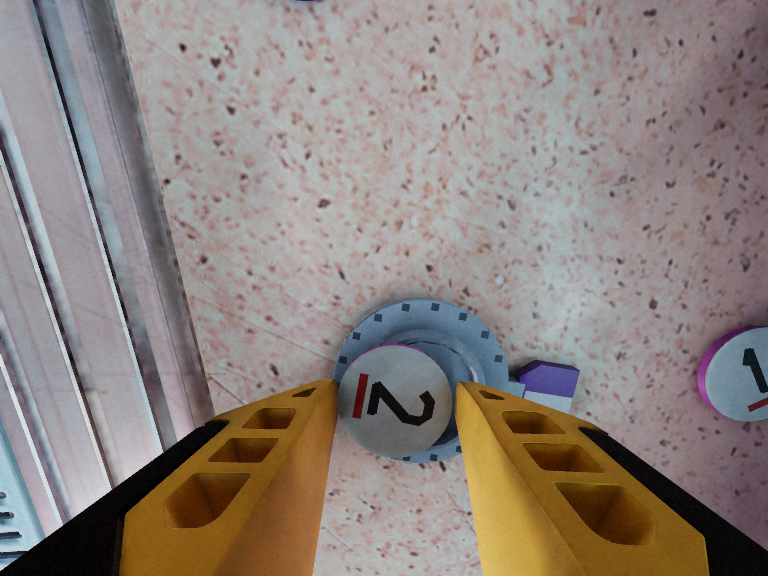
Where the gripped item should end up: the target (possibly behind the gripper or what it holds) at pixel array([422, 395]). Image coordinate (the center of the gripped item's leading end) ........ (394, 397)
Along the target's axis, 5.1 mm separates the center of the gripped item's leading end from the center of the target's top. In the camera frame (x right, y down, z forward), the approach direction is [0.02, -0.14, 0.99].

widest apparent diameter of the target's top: 125 px
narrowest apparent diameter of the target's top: 115 px
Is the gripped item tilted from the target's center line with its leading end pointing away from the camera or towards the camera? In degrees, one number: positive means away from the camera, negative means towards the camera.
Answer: 5
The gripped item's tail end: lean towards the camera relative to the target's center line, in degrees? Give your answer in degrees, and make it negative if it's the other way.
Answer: 5
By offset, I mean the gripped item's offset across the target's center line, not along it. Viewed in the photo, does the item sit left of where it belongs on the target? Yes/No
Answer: Yes
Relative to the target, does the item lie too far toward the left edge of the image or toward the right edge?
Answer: It lies too far toward the left edge.
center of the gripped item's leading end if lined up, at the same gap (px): (424, 403)
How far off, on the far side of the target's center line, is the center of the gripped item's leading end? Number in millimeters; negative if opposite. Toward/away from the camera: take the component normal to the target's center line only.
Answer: -4
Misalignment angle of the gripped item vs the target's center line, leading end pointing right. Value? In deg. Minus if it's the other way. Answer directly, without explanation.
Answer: 0
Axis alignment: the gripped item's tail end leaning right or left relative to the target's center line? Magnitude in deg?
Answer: 0°
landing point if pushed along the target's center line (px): (394, 390)
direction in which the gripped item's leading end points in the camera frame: [0.03, -0.05, 1.00]
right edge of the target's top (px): (485, 388)
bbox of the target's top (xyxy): [360, 336, 484, 451]
